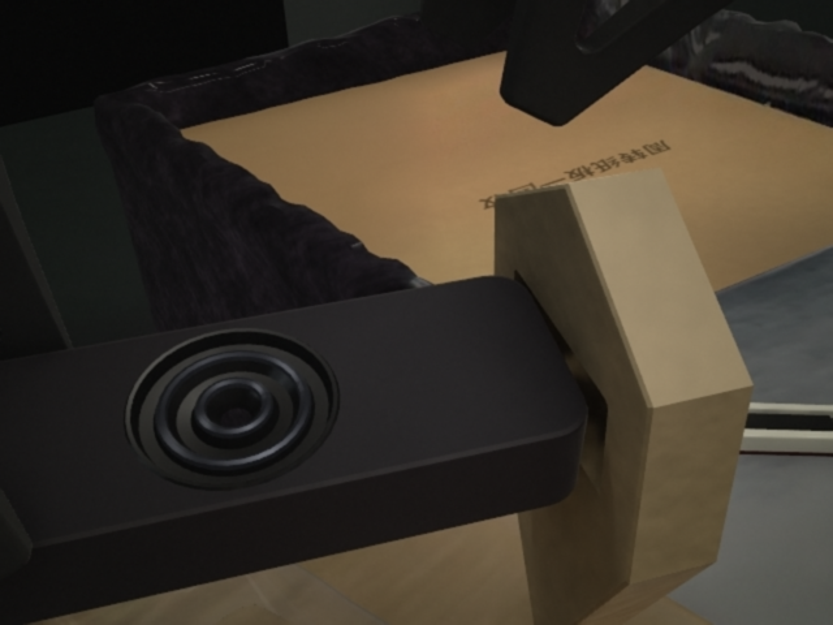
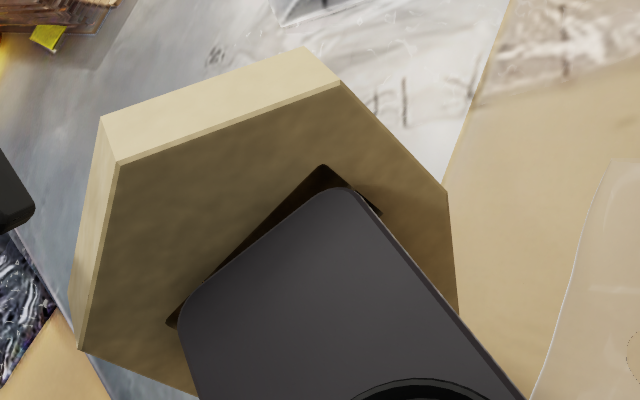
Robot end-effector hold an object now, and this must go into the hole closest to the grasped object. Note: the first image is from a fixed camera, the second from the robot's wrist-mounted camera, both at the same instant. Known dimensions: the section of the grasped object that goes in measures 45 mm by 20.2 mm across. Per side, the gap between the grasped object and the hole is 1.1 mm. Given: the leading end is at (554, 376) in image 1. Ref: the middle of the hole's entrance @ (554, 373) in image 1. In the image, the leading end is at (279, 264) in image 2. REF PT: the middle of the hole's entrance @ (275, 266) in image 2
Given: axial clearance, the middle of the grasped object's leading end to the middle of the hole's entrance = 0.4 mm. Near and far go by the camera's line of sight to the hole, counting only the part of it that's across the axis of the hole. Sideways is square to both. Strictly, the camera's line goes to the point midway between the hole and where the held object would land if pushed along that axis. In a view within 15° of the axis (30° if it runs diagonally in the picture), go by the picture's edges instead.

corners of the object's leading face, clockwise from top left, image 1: (527, 277), (598, 412), (583, 480), (518, 345)
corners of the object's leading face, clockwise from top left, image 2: (179, 295), (326, 181), (369, 235), (235, 340)
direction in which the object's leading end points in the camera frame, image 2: [-0.38, -0.53, 0.76]
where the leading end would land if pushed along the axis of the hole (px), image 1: (556, 375)

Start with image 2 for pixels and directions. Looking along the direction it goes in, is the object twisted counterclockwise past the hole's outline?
No.

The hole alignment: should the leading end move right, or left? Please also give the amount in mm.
left, 1 mm

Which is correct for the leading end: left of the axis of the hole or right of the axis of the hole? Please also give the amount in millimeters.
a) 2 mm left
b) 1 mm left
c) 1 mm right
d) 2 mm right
c
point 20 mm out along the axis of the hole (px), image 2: (313, 331)
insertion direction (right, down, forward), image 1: [0.96, -0.19, 0.20]
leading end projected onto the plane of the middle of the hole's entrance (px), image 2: (278, 263)

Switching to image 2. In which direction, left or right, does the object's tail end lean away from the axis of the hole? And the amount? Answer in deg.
left, 1.1°
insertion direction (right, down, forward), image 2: [-0.40, -0.53, 0.75]
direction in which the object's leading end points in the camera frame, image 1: [0.97, -0.16, 0.20]
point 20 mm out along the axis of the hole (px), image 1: (458, 394)

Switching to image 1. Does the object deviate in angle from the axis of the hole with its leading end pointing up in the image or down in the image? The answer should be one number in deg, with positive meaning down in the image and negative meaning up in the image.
1.3

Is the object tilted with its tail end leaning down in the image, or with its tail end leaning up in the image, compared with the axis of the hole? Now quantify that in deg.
up, 1.3°
